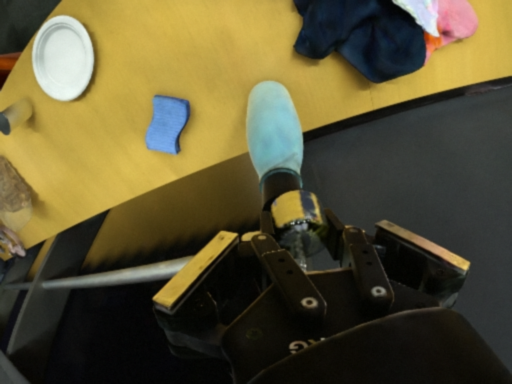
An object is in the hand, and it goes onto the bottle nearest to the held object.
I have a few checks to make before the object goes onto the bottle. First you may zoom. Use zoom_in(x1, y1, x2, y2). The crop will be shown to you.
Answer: zoom_in(240, 140, 380, 280)
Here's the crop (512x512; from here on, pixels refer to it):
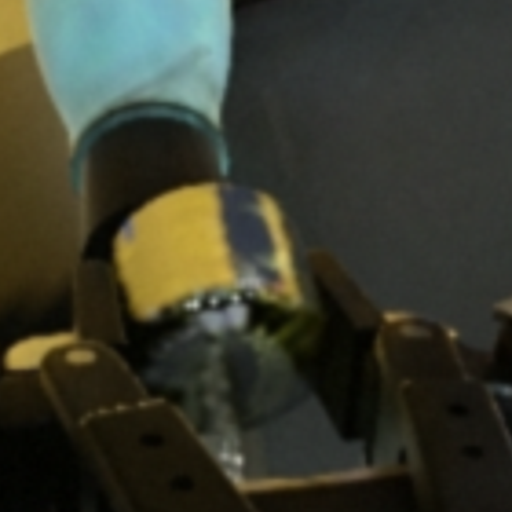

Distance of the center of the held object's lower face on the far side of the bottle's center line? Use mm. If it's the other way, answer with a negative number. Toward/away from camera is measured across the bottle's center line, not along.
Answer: -7.7

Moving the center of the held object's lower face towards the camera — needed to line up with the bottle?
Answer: no

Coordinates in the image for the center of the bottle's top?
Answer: (160, 258)

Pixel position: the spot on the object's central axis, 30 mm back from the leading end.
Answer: (227, 375)

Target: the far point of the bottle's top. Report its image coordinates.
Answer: (168, 309)

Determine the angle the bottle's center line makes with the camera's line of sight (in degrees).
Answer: 46°

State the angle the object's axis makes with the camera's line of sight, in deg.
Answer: 43°

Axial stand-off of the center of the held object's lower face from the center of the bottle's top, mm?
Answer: 10.0 mm

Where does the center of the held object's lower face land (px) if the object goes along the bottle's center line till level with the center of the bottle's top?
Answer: (199, 226)

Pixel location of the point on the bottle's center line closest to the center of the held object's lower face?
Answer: (163, 293)

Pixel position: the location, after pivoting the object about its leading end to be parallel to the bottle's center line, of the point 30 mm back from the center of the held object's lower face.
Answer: (224, 383)
